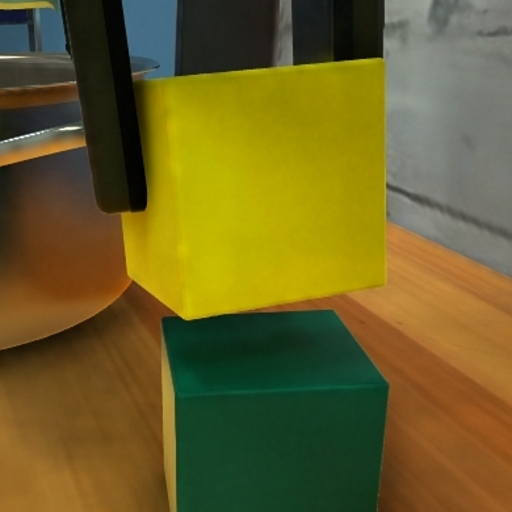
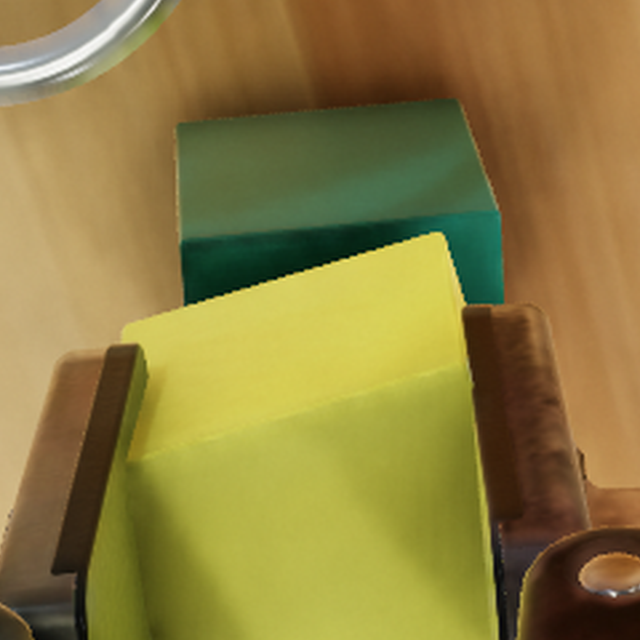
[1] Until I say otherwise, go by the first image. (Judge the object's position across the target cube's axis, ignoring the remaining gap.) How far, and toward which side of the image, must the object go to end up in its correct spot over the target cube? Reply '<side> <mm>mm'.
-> right 2.7mm
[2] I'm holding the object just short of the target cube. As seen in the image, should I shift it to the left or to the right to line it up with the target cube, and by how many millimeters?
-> To the right, 2.7 mm
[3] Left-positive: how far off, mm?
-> 2.7 mm
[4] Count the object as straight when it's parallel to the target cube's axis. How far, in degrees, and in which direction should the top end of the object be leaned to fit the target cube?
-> 4° to the right
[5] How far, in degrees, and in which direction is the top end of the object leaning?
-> 4° to the left
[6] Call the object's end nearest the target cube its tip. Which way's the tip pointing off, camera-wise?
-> Toward the camera.
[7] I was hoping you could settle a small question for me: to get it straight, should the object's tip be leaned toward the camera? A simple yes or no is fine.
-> No
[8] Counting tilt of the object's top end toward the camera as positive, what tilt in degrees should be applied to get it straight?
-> 5°
